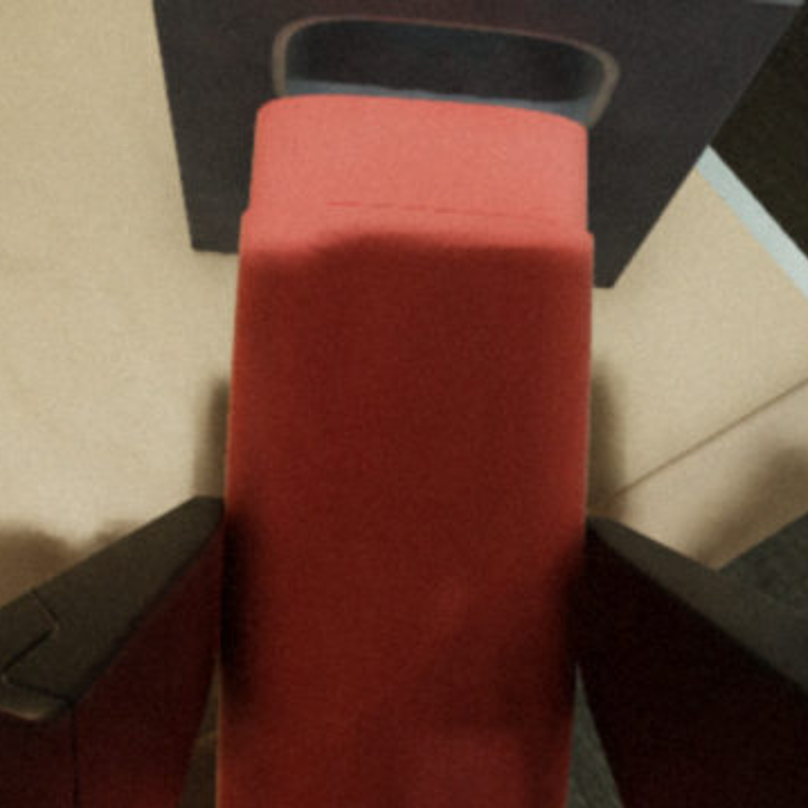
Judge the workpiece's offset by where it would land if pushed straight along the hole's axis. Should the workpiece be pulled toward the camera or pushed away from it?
pushed
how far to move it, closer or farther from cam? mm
farther, 6 mm
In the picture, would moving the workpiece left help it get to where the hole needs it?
No
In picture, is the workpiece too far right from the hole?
No
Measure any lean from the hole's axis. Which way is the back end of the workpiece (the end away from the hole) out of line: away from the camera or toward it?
Away from the camera
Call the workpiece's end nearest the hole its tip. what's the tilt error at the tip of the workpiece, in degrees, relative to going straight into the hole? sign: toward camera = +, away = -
+12°
